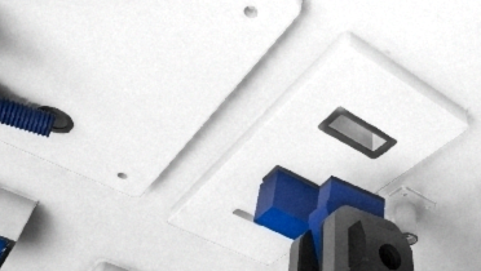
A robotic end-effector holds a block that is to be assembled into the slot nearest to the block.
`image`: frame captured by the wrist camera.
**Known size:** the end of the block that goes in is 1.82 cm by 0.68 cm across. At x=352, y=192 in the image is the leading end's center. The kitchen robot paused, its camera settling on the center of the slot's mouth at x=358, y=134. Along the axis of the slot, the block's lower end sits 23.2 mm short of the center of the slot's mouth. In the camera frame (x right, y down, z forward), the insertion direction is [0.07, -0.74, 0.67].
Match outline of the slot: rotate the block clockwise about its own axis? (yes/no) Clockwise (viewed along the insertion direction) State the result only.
Yes
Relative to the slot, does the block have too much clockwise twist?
No.
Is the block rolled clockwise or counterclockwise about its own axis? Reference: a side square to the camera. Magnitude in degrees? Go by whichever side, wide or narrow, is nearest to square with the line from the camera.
Clockwise, 30.2°
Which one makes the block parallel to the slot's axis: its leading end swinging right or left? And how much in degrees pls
Left, 2.5°
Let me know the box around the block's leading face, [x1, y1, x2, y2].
[319, 175, 385, 208]
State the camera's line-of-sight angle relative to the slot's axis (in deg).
46.5°
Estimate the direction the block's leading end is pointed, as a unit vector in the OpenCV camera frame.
[0.11, -0.77, 0.63]
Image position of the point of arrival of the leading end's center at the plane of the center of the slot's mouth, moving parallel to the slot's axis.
x=354, y=134
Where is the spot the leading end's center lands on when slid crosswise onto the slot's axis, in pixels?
x=356, y=192
